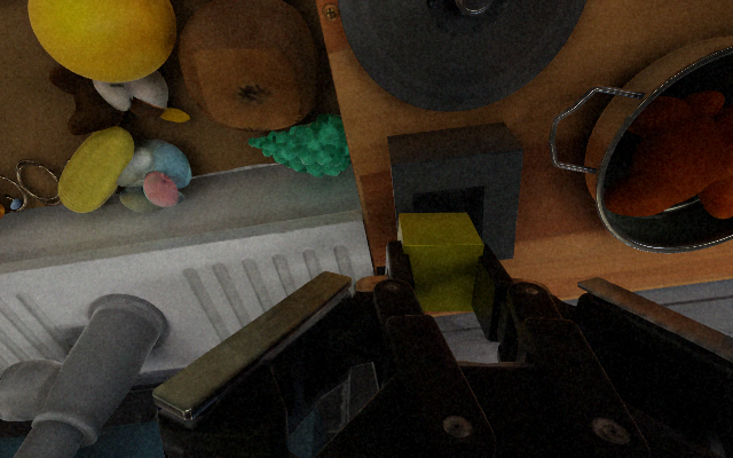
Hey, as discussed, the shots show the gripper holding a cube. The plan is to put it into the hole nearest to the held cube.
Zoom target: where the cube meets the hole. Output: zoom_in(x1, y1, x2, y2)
zoom_in(310, 140, 500, 330)
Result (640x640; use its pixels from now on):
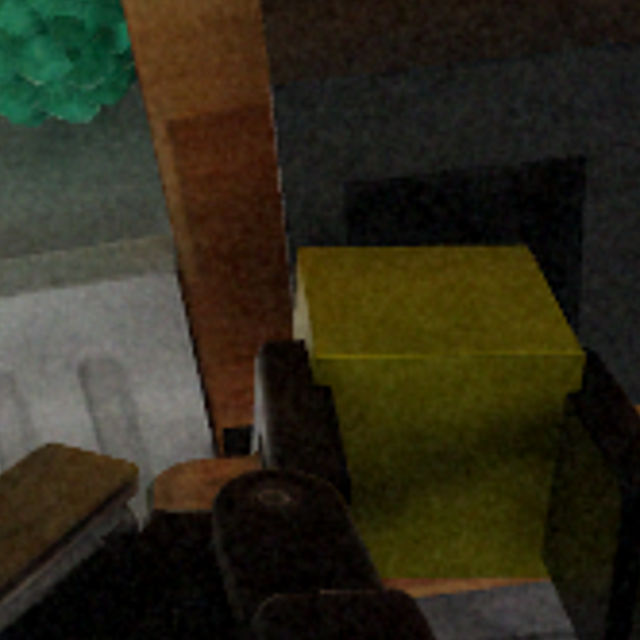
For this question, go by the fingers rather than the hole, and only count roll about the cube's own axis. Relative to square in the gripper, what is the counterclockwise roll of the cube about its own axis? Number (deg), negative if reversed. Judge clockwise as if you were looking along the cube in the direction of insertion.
2
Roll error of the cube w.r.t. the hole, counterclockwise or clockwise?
Clockwise
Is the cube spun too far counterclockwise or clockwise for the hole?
Clockwise
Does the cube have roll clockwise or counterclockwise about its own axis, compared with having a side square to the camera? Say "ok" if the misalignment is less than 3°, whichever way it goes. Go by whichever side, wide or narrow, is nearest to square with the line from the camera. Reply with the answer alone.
Clockwise
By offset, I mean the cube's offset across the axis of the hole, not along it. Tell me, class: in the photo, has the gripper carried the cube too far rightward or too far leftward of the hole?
It has carried it too far leftward.
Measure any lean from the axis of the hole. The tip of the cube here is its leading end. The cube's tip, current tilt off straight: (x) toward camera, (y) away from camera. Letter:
y
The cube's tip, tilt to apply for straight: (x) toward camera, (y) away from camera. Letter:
x
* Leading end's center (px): [405, 349]
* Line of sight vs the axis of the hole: 36°
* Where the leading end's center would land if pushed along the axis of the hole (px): [391, 286]
